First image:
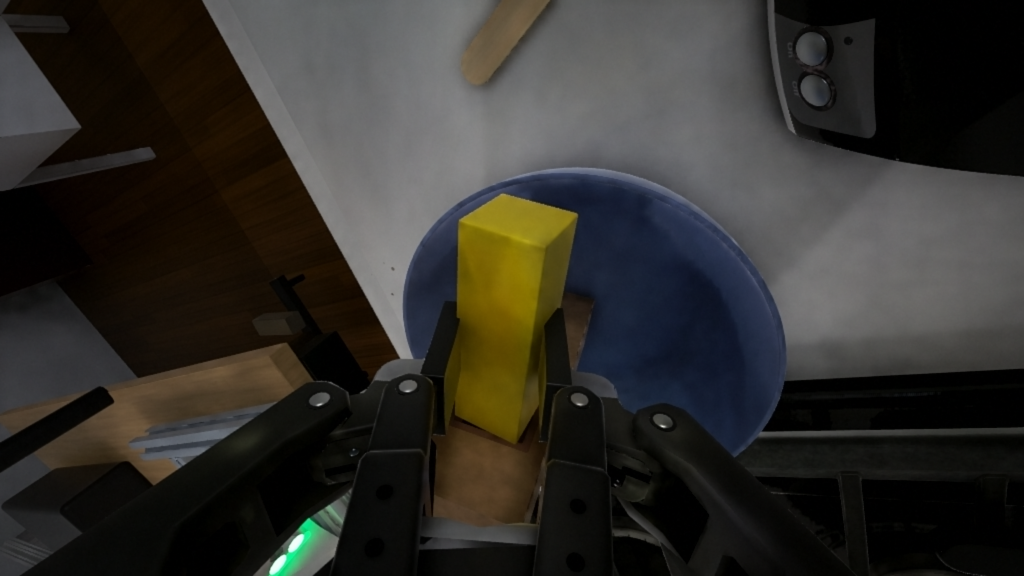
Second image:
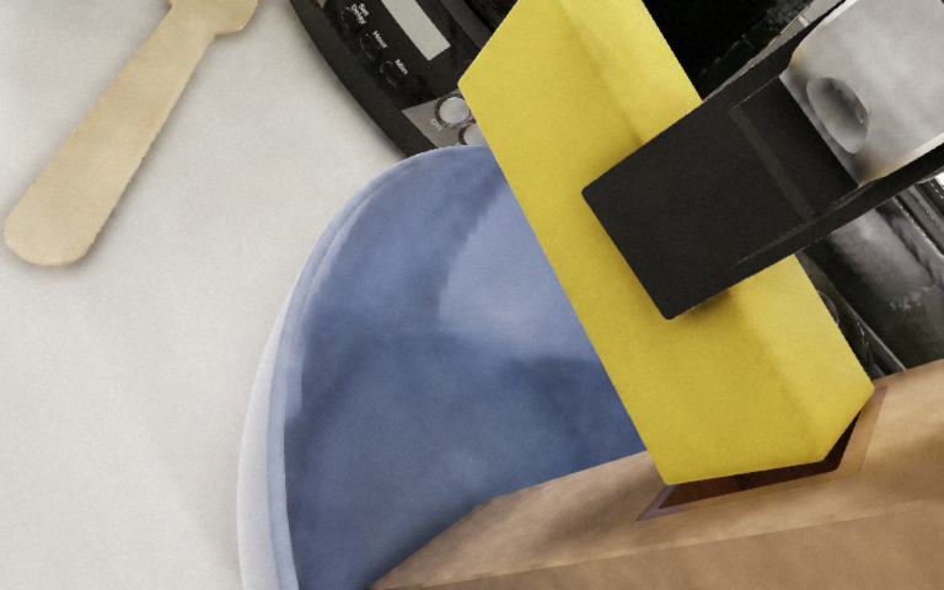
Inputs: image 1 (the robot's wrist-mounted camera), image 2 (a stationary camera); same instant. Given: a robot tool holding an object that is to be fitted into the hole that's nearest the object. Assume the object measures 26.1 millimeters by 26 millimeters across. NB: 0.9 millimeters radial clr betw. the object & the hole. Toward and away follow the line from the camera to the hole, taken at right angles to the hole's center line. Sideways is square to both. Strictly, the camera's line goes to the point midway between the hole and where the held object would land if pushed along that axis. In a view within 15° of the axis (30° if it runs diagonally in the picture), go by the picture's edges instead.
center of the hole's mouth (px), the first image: [500, 404]
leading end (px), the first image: [500, 406]
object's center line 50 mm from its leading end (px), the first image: [511, 303]
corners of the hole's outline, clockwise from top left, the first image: [481, 372], [542, 391], [522, 444], [452, 419]
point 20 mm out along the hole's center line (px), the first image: [504, 367]
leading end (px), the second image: [769, 439]
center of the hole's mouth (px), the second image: [762, 452]
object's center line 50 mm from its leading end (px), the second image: [621, 175]
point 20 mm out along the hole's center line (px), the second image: [697, 343]
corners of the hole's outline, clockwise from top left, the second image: [714, 441], [866, 396], [837, 470], [656, 509]
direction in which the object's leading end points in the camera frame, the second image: [0.43, 0.89, -0.16]
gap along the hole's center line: 1 mm
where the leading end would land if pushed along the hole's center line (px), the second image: [774, 448]
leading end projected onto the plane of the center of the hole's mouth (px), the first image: [500, 408]

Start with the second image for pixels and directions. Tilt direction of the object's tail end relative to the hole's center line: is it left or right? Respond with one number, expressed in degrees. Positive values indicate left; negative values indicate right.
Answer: -2

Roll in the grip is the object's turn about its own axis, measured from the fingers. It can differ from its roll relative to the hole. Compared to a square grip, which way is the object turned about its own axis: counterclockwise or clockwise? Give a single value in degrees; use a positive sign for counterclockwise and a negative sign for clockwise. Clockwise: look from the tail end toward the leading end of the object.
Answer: -24

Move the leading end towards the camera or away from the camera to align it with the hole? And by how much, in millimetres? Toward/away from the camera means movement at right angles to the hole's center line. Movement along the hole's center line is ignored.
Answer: 0 mm

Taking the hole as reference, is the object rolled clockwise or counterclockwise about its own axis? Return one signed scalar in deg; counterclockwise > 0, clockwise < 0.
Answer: -7

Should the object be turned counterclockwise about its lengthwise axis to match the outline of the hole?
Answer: yes

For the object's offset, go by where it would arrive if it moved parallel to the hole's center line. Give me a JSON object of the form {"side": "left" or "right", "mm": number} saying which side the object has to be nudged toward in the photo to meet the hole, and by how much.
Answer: {"side": "left", "mm": 2}

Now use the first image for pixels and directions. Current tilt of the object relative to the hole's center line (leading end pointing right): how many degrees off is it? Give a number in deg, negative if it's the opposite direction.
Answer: 0
